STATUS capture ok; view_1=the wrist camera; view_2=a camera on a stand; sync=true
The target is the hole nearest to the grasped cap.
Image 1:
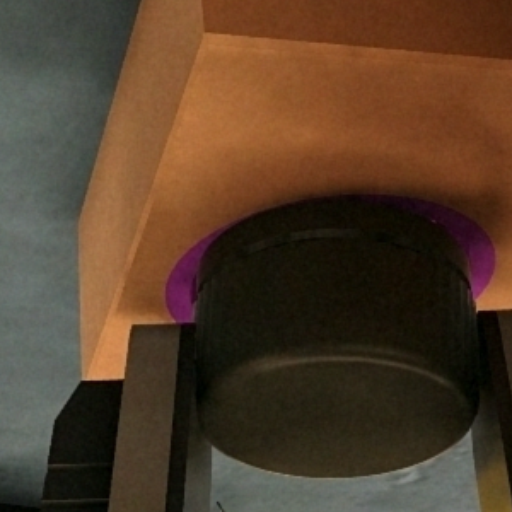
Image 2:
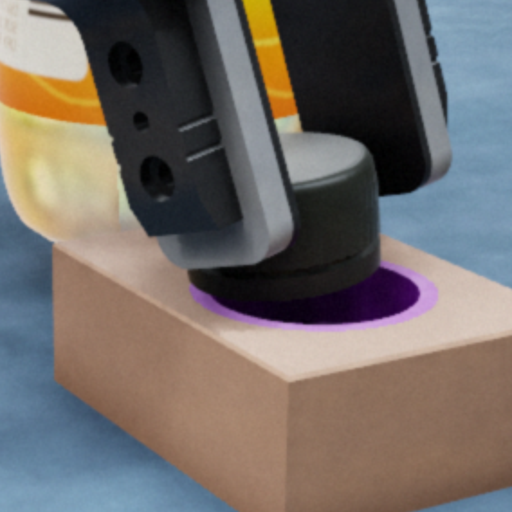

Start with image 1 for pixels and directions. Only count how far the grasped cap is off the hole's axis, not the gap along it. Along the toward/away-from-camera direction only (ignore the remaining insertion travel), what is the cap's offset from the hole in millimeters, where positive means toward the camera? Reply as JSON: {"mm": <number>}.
{"mm": 6}
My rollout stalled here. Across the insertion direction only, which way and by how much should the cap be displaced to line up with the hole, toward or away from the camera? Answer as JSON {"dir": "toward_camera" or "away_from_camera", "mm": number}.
{"dir": "away_from_camera", "mm": 6}
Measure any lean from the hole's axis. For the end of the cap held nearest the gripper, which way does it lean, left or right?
left
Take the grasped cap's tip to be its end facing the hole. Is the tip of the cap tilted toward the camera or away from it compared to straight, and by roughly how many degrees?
Away from the camera, 4°
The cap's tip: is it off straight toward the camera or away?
Away, by 4°.
